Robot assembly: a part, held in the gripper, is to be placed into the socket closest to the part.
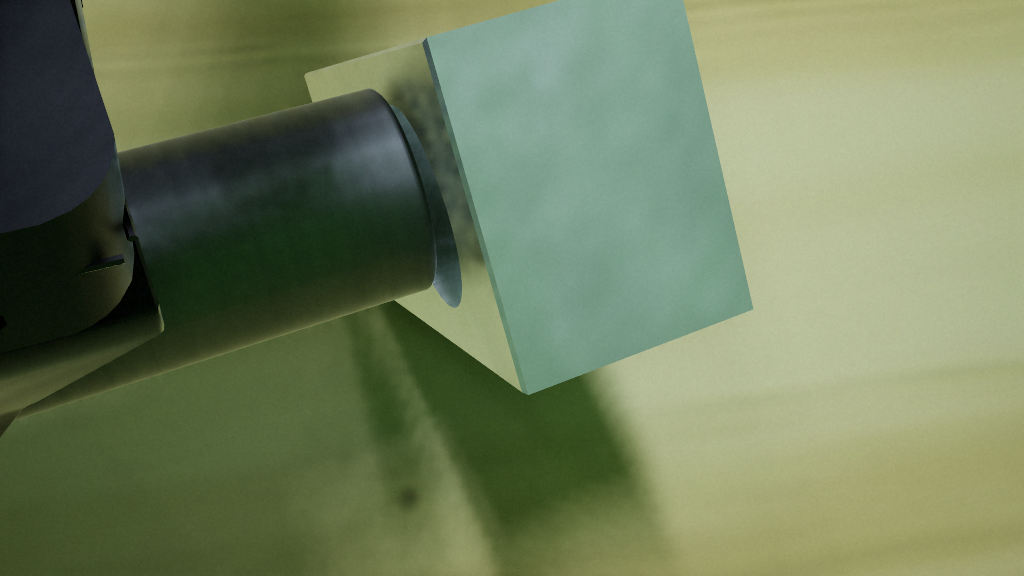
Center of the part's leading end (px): (399, 189)
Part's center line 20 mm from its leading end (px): (273, 225)
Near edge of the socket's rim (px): (444, 201)
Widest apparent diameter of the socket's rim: 213 px
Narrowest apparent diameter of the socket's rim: 43 px
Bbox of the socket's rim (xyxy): [383, 105, 461, 307]
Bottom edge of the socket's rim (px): (453, 307)
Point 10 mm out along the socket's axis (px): (360, 227)
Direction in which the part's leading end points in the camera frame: [0.91, -0.30, 0.29]
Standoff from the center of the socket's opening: 2.5 mm
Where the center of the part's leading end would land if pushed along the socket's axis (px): (414, 184)
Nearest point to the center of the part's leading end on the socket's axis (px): (406, 212)
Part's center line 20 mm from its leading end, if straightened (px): (274, 229)
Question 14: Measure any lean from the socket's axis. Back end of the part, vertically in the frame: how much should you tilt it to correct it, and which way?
2°, down
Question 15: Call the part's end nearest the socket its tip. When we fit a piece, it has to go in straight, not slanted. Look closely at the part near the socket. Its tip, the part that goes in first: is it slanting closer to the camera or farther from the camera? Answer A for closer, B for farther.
B
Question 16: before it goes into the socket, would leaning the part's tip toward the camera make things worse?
no
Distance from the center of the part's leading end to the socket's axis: 3.8 mm
